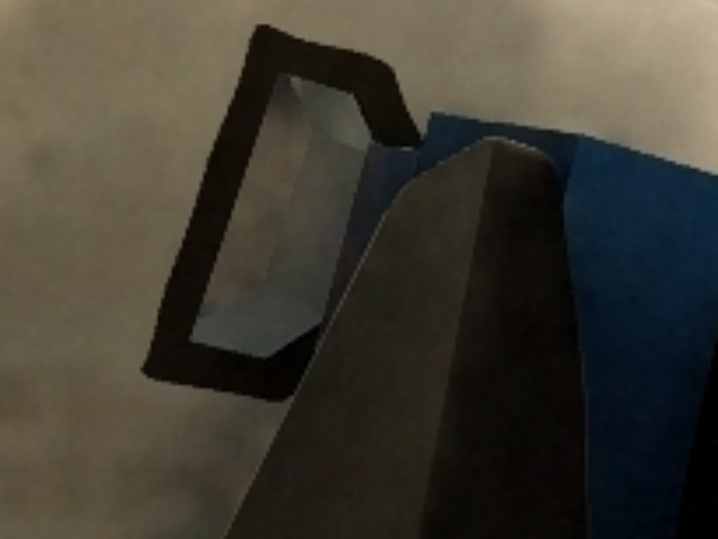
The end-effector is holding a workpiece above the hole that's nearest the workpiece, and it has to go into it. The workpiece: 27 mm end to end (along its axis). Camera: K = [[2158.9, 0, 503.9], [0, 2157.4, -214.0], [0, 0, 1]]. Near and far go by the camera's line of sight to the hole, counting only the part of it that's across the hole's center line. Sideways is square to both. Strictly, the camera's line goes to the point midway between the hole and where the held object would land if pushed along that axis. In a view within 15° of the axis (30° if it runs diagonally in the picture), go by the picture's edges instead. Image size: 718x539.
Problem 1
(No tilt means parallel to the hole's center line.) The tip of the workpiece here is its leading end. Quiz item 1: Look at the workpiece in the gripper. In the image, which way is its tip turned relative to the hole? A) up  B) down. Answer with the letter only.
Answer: B

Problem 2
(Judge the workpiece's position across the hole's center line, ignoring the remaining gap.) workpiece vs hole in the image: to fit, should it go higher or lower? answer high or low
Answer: high

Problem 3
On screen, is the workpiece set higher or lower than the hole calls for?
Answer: lower

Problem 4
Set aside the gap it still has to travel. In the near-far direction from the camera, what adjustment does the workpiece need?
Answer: Move it nearer the camera.

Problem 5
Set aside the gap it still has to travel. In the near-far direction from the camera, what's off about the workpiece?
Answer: It's too far from the camera.

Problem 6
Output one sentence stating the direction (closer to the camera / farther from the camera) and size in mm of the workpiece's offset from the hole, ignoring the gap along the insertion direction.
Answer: The workpiece is 3 mm farther from the camera.
